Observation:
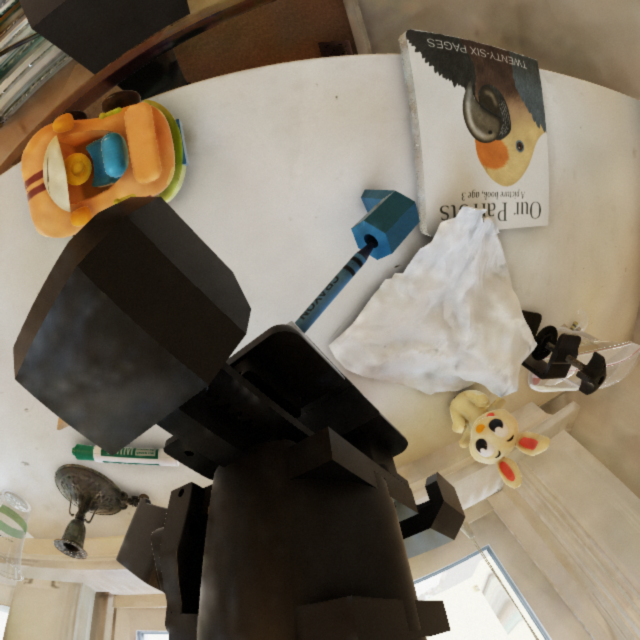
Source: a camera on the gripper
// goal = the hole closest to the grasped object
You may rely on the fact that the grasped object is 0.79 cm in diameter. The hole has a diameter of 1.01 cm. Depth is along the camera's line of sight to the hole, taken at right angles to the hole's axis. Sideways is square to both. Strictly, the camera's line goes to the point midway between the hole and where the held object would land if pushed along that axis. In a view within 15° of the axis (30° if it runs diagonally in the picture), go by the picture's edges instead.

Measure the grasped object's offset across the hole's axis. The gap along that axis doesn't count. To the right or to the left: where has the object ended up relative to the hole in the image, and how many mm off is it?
To the right, 1.9 mm
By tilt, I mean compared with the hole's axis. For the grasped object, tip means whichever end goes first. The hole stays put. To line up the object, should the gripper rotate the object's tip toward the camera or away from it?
Rotate the tip 9° away from the camera.
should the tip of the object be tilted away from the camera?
yes
